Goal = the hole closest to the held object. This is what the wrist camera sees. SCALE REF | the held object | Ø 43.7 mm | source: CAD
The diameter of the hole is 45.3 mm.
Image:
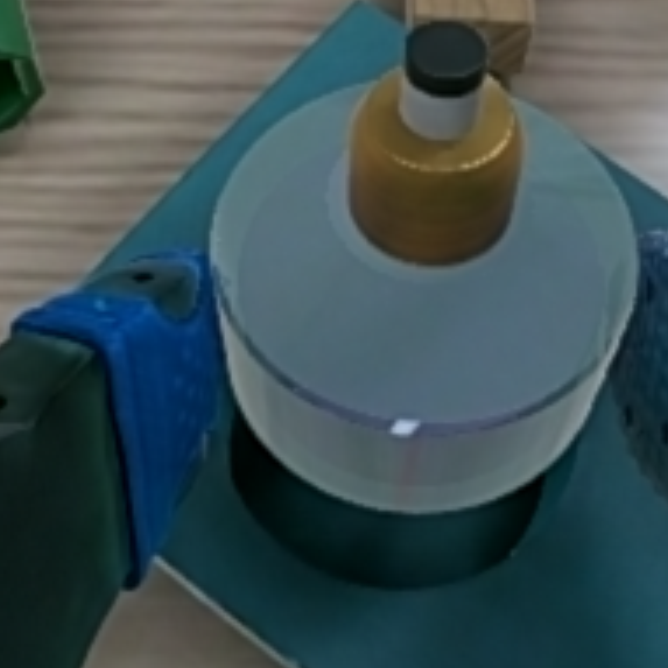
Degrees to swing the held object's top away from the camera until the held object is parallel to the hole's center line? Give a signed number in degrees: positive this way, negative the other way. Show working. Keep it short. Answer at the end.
If it were straight, the held object would be seen about 21° from end-on
It's seen about 30° from end-on
Its top leans 30 - 21 = 9° farther from the camera, so its leading end points closer to the camera
So: -9
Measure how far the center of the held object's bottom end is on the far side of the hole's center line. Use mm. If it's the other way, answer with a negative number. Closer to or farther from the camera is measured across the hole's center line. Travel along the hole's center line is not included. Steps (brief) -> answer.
Leading end at (414, 340), hole at (401, 408)
Gap along the axis ≈ 9.6 mm
Pushed straight in, it lands at (407, 366)
Its miss has a component of 41.6 px farther from the camera
Scale that way ≈ 7.6 px/mm
Offset = 41.6 / 7.6 = 5.5 mm
So: 5.5
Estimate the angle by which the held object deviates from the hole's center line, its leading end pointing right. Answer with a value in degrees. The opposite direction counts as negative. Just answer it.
4
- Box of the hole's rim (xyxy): [219, 243, 580, 589]
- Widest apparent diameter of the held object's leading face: 370 px
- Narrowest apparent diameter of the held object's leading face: 321 px
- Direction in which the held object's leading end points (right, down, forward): [0.01, 0.58, 0.81]
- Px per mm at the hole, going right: 8.1
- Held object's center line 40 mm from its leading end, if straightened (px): (458, 174)
